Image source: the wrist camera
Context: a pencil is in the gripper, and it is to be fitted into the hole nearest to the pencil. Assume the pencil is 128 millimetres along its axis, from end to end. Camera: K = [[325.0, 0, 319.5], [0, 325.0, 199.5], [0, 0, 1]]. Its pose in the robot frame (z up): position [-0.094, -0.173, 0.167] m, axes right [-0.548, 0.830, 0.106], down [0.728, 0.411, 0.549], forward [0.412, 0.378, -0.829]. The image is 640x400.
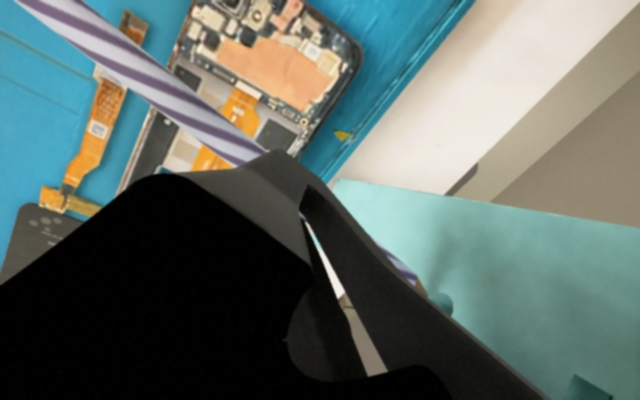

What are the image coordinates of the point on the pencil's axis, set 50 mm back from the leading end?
[298, 197]

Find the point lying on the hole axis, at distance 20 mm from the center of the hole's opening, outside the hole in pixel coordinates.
[388, 286]

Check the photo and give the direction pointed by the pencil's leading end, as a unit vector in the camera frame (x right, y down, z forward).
[0.72, 0.59, 0.37]

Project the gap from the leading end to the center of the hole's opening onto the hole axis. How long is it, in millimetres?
2.9 mm

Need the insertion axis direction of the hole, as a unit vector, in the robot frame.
[0.00, 1.00, 0.00]

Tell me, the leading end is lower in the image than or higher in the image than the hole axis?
higher

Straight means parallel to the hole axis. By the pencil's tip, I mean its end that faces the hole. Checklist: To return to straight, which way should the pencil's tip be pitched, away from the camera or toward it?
The tip should be pitched 2° toward the camera.

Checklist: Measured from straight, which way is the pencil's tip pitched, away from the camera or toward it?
The tip is pitched 2° away from the camera.

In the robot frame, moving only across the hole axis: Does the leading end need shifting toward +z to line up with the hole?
yes

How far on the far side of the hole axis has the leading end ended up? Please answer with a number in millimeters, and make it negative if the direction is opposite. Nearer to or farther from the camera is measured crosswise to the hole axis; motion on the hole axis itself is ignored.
4.3

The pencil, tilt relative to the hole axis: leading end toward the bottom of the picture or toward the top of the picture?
down

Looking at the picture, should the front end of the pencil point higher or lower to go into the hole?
higher

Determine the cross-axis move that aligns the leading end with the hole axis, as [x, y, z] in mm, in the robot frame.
[-1.5, 0.0, 4.2]
